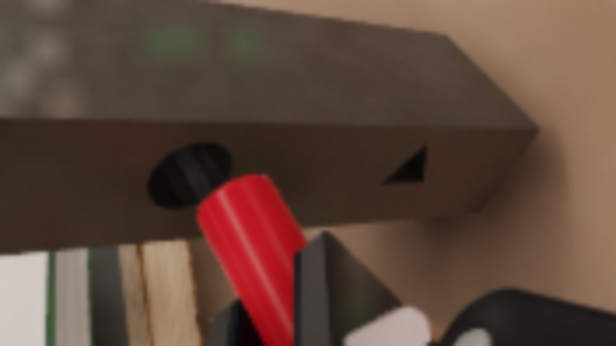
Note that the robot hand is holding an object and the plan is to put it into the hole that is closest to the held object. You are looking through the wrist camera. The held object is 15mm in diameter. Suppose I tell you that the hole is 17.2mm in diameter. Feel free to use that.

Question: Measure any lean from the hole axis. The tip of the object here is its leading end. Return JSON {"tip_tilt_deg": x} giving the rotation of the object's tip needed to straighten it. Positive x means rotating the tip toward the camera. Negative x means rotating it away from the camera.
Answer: {"tip_tilt_deg": -11.4}

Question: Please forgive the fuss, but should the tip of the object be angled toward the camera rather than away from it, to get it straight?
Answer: No

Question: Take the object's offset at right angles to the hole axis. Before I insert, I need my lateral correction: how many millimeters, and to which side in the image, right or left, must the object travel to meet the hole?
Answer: 5 mm, left

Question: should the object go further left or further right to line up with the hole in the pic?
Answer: further left

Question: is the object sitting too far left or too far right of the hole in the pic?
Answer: too far right

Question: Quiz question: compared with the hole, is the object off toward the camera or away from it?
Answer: Toward it
